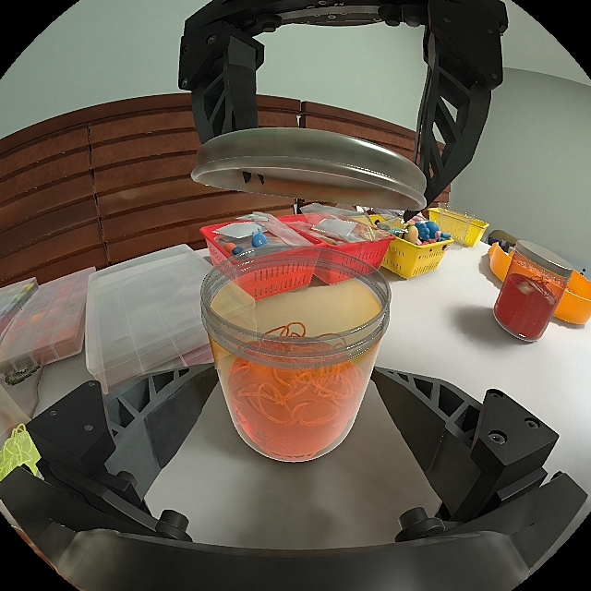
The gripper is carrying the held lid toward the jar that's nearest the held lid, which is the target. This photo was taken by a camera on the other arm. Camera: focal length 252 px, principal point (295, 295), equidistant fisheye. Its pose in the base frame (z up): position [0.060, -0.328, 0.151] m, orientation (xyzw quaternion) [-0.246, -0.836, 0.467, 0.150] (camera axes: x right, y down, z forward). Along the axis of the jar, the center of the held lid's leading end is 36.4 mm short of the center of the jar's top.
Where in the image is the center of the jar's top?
(296, 276)

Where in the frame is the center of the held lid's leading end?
(308, 191)

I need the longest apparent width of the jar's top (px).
190

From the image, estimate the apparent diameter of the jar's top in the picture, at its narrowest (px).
94

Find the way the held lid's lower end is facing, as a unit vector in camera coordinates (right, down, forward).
[-0.12, 0.95, 0.30]

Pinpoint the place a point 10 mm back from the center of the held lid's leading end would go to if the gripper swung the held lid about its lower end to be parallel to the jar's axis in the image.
(309, 164)

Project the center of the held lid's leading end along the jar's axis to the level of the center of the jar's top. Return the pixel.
(305, 279)

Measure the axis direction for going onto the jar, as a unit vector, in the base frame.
[0.00, 0.00, -1.00]

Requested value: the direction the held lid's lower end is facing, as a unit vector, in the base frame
[0.21, 0.14, -0.97]

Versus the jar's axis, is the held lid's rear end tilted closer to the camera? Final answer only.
no

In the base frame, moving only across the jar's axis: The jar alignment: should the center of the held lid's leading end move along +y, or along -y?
-y

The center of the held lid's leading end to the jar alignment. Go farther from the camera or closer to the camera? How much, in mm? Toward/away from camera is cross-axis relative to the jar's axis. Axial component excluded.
2.2 mm farther

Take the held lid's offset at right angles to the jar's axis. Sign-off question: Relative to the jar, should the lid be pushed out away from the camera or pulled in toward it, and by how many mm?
Out away from the camera, 2.2 mm

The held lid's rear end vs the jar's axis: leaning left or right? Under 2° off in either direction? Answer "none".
right

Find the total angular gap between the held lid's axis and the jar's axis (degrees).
15
